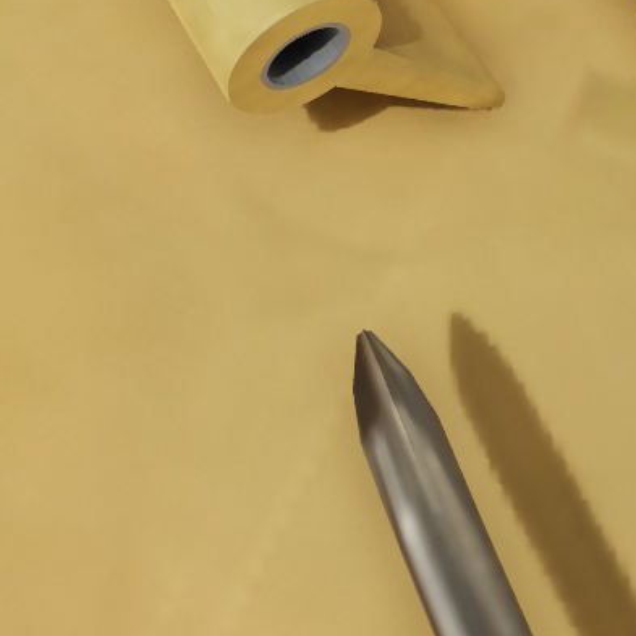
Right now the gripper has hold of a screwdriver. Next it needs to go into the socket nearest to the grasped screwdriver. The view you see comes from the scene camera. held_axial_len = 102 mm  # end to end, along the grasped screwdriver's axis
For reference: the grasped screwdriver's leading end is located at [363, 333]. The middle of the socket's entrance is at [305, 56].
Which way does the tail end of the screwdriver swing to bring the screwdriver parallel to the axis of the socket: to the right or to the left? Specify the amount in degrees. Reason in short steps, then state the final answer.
Leading end at [363, 333]
20 mm back along its center line: [463, 595]
If it were straight, that would be at [514, 588]
The difference has a component of 44.5 px to the left
At about 15.4 px/mm, that's 44.5 / 15.4 = 2.9 mm
Its tail end leans asin(2.9 / 20) = 8° that way, so its leading end points to the right
Final answer: 8 degrees right
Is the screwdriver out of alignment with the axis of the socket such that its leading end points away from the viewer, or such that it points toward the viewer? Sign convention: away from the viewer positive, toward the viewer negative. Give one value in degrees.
12
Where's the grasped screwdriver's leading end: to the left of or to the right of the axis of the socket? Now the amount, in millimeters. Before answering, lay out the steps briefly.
Leading end at [363, 333], socket at [305, 56]
Gap along the axis ≈ 25.9 mm
Pushed straight in, it lands at [210, 74]
Its miss has a component of 90.0 px to the left
Scale that way ≈ 11.59 px/mm
Offset = 90.0 / 11.59 = 7.8 mm
Final answer: 7.8 mm left
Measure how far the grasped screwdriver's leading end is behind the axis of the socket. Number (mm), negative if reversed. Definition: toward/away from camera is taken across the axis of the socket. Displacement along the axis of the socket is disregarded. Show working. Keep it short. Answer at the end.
Leading end at [363, 333], socket at [305, 56]
Gap along the axis ≈ 25.9 mm
Pushed straight in, it lands at [210, 74]
Its miss has a component of 35.7 px toward the viewer
Scale that way ≈ 5.82 px/mm
Offset = 35.7 / 5.82 = 6.1 mm
Final answer: -6.1
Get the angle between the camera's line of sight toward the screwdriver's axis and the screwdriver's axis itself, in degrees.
60
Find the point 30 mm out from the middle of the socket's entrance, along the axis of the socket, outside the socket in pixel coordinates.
[493, 346]
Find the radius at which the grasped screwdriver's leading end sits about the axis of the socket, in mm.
9.9
